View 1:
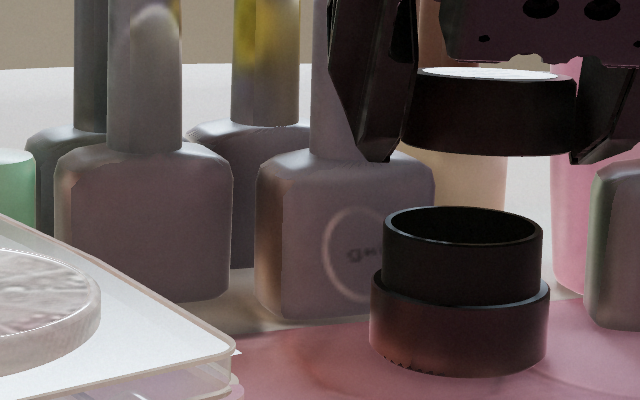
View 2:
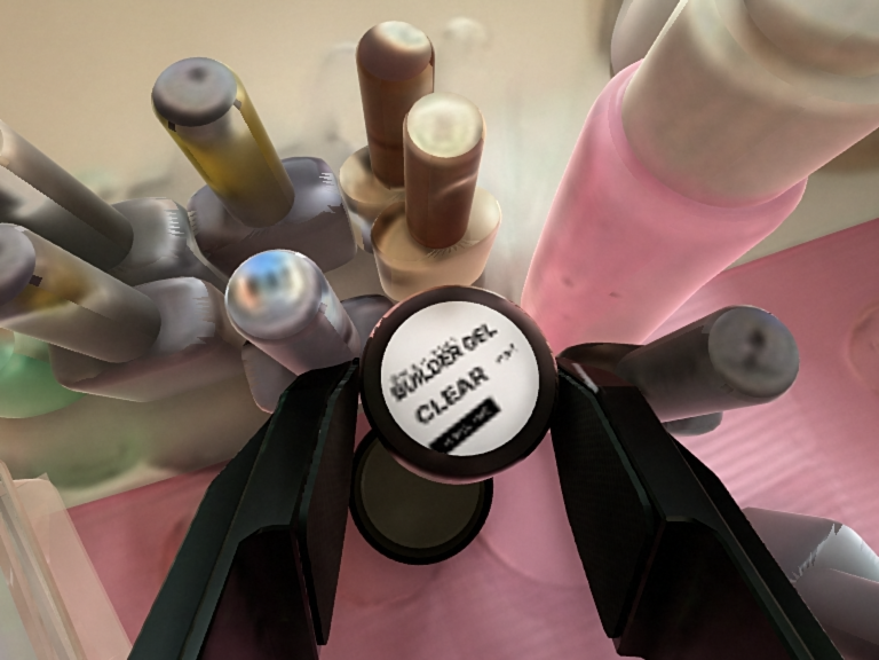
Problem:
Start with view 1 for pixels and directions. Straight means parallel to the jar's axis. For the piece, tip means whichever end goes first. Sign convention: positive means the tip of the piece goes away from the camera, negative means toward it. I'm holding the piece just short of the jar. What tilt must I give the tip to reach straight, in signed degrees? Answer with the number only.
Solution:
5
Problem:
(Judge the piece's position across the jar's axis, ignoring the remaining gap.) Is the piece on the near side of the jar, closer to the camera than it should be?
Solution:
No
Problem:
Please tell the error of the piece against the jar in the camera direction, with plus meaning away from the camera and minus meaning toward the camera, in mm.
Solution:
+21 mm
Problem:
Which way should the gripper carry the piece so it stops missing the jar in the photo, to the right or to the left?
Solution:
It should carry it to the left.
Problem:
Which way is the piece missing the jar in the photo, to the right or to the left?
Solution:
It's missing it to the right.
